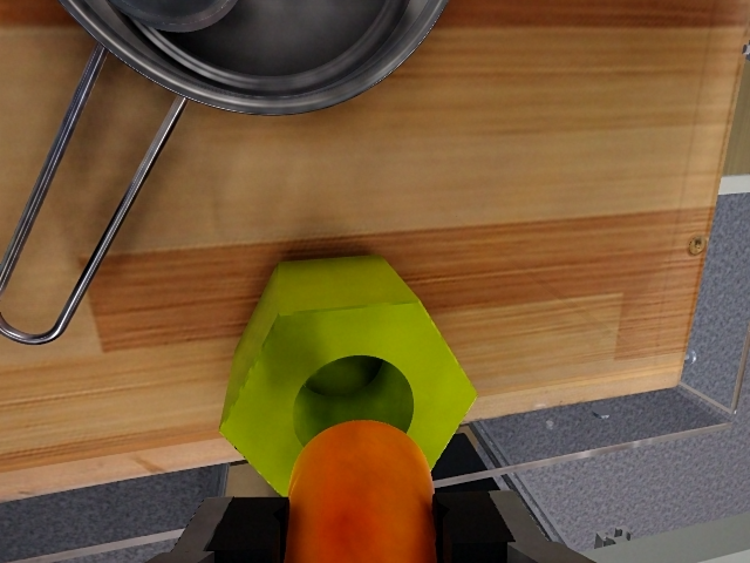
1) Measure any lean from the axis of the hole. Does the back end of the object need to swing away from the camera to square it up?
Yes

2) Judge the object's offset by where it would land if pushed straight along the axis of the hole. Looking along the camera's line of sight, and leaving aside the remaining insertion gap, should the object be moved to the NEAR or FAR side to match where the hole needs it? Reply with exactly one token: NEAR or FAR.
NEAR

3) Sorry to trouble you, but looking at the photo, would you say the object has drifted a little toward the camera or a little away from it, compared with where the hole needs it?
away

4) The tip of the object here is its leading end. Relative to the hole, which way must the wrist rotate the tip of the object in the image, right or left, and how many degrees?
Left, 8 degrees

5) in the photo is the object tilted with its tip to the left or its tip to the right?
right

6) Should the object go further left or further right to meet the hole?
right

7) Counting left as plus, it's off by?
2.7 mm

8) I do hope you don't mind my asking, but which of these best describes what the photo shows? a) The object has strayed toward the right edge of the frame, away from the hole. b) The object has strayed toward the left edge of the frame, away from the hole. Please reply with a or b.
b
